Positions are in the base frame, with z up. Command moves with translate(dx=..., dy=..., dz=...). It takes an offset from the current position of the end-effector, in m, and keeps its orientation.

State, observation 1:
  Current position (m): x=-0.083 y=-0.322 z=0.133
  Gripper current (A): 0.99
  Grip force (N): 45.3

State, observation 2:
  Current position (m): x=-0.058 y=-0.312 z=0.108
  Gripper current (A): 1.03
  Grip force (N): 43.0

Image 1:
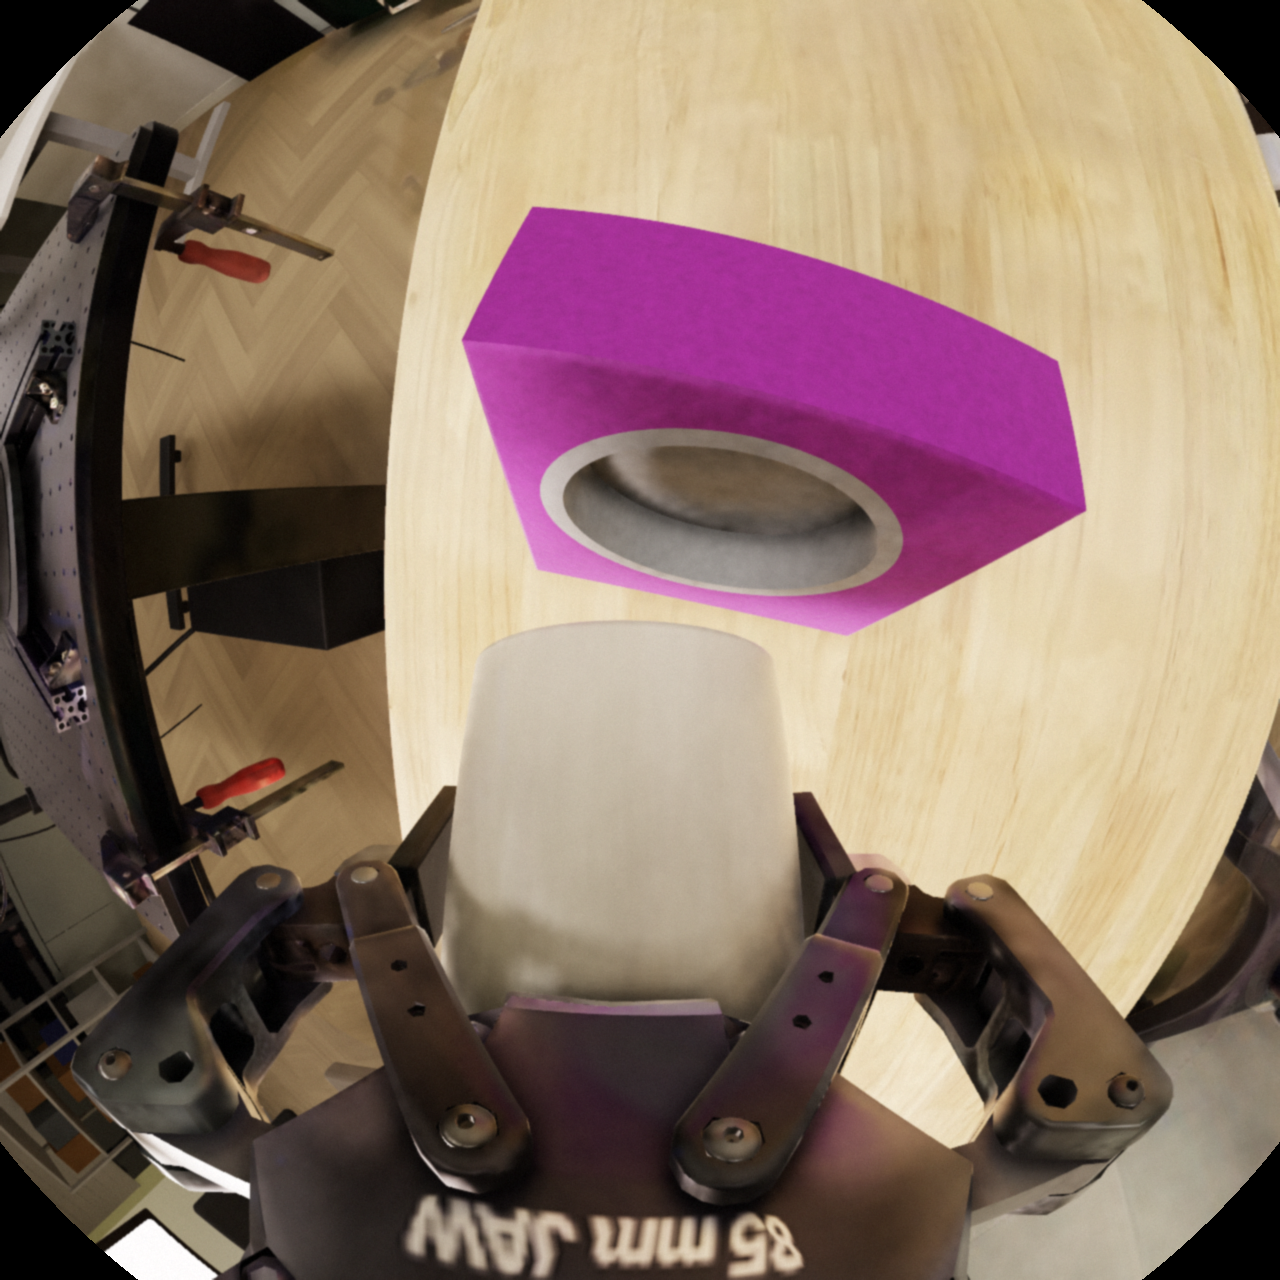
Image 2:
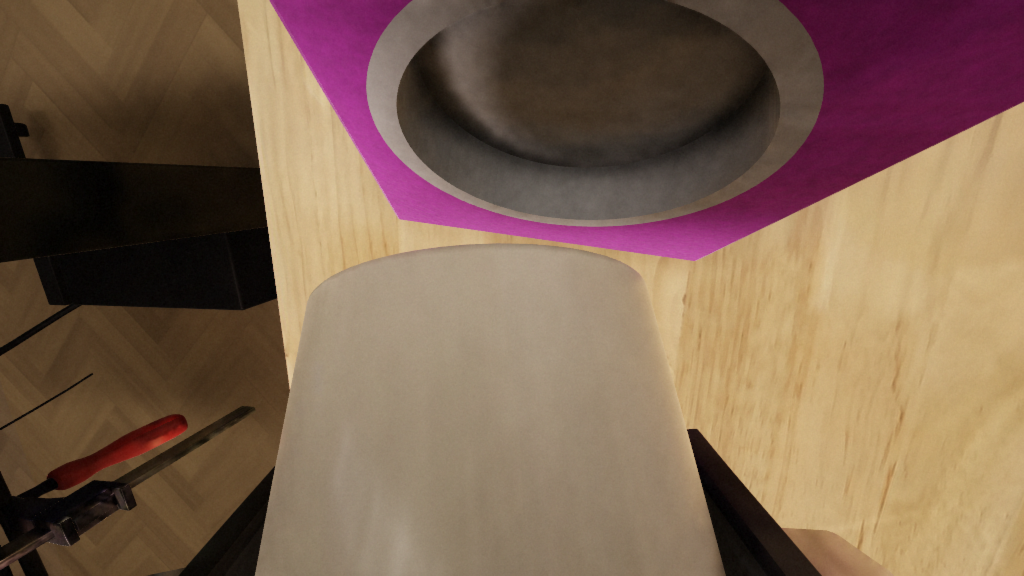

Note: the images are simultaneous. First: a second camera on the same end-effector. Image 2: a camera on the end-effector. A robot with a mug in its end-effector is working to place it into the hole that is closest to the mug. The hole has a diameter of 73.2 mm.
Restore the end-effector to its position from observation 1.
translate(dx=-0.025, dy=-0.010, dz=0.025)

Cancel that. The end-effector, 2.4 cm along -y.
translate(dx=0.000, dy=-0.024, dz=0.000)
